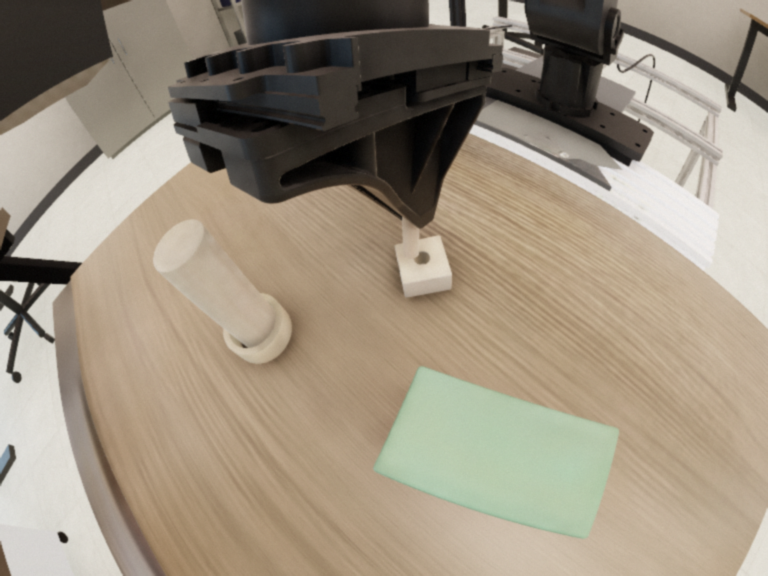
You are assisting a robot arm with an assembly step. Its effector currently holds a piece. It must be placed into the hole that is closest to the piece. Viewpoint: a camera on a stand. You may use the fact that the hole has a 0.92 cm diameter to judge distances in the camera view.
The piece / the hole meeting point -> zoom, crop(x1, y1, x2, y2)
crop(360, 200, 460, 300)
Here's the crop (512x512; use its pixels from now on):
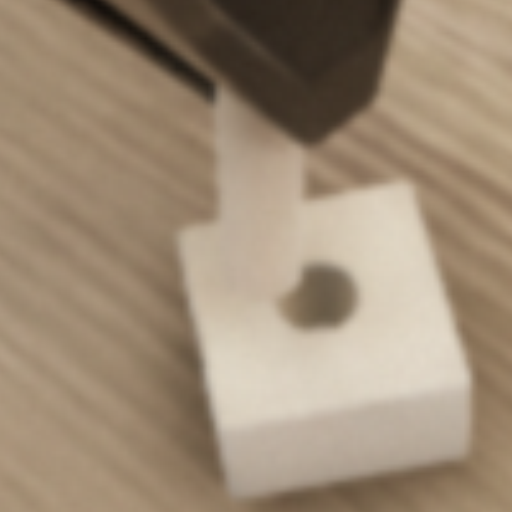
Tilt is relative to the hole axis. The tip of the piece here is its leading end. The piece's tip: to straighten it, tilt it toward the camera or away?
Away, by 11.2°.
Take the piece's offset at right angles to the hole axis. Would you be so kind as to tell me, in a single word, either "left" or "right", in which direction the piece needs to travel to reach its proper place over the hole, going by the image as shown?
right
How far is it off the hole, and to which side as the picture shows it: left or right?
6.0 mm to the left
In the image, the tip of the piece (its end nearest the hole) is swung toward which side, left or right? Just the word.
left
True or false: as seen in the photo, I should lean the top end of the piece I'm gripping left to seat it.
True
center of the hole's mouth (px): (316, 295)
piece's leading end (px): (260, 275)
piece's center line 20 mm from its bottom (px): (260, 132)
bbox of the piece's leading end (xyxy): [220, 249, 300, 302]
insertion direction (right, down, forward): [0.15, 0.51, 0.85]
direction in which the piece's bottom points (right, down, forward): [0.05, 0.68, 0.74]
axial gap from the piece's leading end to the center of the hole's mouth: 5.8 mm
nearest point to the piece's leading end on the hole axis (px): (313, 265)
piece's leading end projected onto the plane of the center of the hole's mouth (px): (264, 305)
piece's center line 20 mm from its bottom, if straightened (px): (243, 159)
